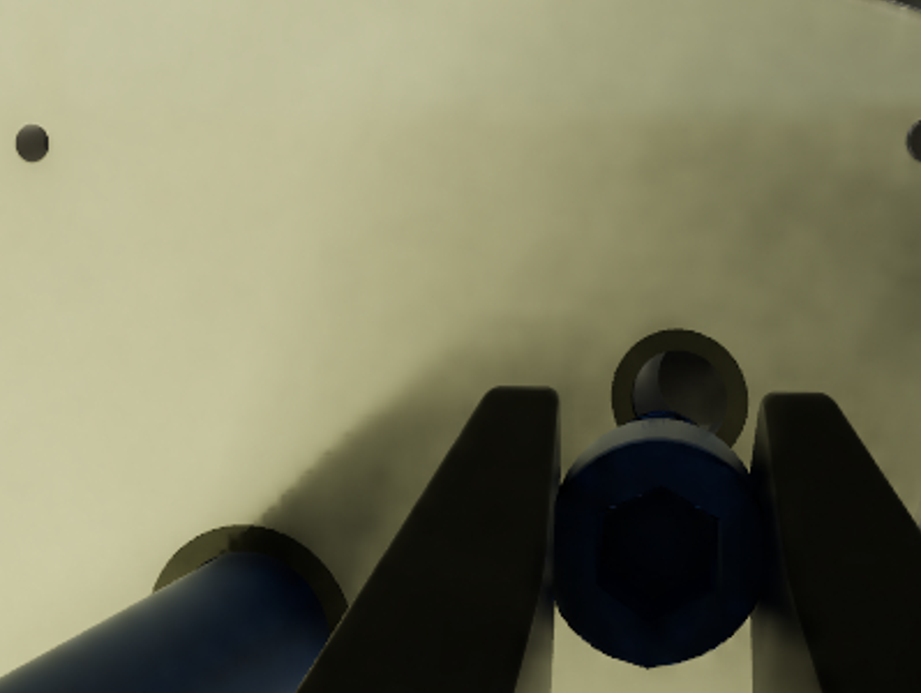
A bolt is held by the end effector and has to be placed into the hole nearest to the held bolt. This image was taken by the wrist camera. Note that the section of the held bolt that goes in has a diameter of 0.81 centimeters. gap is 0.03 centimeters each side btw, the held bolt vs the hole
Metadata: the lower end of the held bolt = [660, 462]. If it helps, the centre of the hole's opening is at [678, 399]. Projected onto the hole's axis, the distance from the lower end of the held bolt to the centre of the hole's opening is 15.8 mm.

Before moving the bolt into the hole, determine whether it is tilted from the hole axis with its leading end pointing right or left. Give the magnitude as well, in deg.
Left, 14°
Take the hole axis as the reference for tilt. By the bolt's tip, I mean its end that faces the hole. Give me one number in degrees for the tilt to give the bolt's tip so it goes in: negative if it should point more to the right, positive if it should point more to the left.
-14°
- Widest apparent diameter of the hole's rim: 99 px
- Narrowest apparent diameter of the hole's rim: 94 px
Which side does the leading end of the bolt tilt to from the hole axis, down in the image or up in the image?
Down
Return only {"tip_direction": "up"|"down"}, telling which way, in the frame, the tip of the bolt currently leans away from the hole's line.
{"tip_direction": "down"}
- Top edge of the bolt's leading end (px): [660, 408]
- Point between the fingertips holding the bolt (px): [635, 443]
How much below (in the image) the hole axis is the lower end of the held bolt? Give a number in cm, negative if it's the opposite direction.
+0.17
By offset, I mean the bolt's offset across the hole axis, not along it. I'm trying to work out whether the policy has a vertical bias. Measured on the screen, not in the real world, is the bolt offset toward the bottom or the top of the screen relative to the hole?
Bottom
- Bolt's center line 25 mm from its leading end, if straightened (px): [556, 567]
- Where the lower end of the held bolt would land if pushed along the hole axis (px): [703, 418]
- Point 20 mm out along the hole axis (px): [617, 452]
